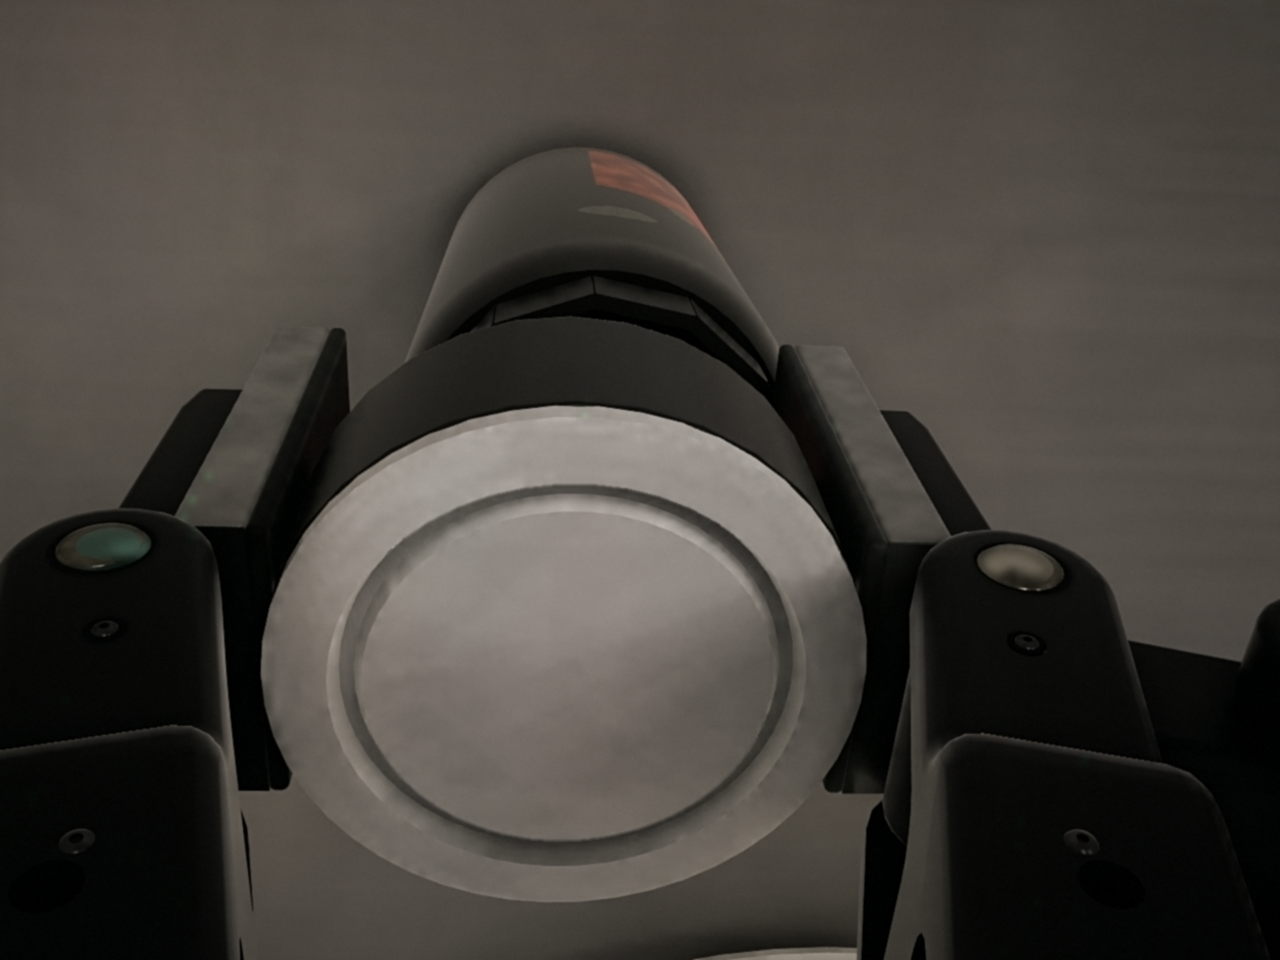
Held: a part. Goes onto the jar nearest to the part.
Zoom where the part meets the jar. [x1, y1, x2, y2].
[300, 210, 1020, 930]
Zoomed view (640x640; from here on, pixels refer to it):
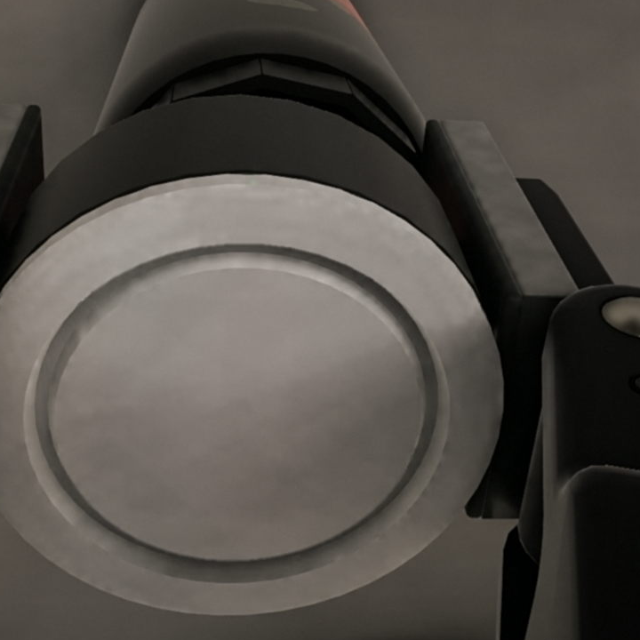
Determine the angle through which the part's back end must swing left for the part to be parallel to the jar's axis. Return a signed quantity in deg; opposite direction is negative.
0
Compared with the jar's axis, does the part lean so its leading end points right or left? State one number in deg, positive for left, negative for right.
0
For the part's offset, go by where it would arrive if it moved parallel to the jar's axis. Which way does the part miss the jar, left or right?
left
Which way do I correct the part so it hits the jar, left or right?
right
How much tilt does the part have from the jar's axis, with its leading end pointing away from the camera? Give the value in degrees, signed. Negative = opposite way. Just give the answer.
-6
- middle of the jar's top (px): (267, 243)
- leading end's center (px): (235, 309)
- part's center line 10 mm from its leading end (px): (237, 375)
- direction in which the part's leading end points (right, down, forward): [-0.07, -0.48, 0.87]
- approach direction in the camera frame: [-0.07, -0.38, 0.92]
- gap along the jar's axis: 15.9 mm
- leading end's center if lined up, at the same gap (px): (274, 310)
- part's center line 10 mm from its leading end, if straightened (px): (237, 363)
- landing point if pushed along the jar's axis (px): (233, 242)
